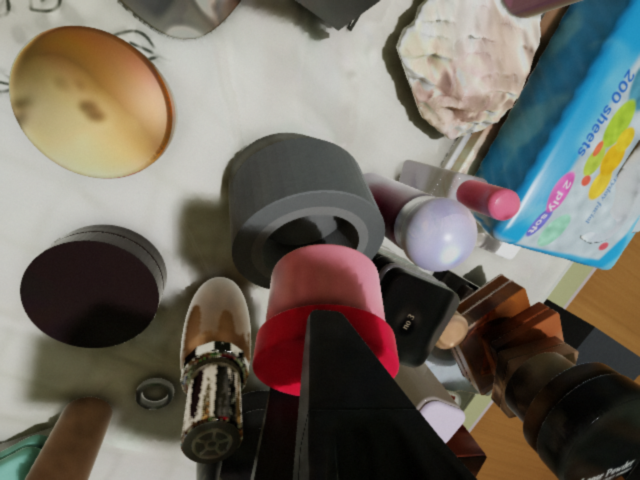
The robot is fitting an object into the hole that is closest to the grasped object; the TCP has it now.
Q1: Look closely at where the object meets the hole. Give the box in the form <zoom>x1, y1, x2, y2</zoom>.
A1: <zoom>190, 140, 430, 380</zoom>
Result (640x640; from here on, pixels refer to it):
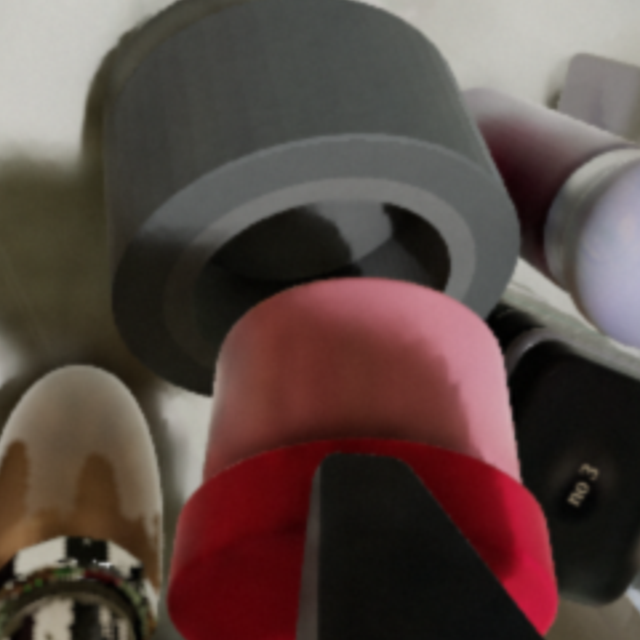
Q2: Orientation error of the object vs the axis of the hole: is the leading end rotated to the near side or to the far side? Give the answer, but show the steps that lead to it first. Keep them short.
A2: If it were straight, the object would be seen about 58° from end-on
It's seen about 52° from end-on
Its back end leans 58 - 52 = 6° to the near side, so its leading end points to the far side
Answer: far side
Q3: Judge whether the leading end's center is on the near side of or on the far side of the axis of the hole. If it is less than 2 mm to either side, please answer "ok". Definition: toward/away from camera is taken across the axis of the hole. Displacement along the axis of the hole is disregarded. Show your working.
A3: Leading end at (360, 370), hole at (323, 293)
Gap along the axis ≈ 27.1 mm
Pushed straight in, it lands at (329, 254)
Its miss has a component of 35.5 px to the near side
Scale that way ≈ 3.17 px/mm
Offset = 35.5 / 3.17 = 11.2 mm
Answer: near side
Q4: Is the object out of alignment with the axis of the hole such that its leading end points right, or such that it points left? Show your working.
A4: Leading end at (360, 370)
10 mm back along its center line: (360, 418)
If it were straight, that would be at (373, 420)
The difference has a component of 12.0 px left
At about 6.02 px/mm, that's 12.0 / 6.02 = 2.0 mm
Its back end leans asin(2.0 / 10) = 12° that way, so its leading end points right
Answer: right
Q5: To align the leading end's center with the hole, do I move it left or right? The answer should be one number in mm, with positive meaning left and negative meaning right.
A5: 3.0
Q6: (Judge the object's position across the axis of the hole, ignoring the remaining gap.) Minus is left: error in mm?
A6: 3.0 mm
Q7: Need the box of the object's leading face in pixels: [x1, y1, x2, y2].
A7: [218, 272, 501, 449]
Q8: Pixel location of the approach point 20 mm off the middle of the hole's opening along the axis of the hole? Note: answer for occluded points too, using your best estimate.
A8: (344, 374)
